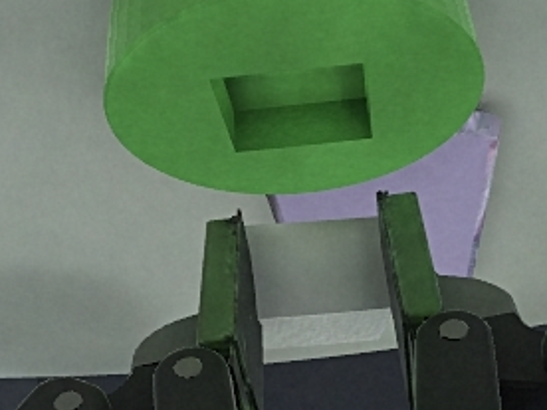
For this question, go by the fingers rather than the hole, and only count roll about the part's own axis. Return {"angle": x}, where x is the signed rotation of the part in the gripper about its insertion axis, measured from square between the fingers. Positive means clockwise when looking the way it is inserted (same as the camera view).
{"angle": 10}

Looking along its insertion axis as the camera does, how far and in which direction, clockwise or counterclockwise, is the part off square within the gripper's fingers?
It's 10° clockwise off square in the fingers.

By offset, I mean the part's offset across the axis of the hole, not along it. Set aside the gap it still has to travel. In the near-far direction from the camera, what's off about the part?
It's too far from the camera.

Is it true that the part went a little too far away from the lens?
Yes

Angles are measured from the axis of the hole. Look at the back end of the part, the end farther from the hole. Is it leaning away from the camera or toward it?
Away

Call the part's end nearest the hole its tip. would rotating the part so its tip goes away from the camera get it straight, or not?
yes

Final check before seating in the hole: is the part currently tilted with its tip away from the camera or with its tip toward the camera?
It is tilted with its tip 3° toward the camera.

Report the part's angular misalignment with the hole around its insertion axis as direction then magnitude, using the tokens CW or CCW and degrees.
CW 8

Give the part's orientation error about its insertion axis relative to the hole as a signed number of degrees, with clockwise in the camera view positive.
8°
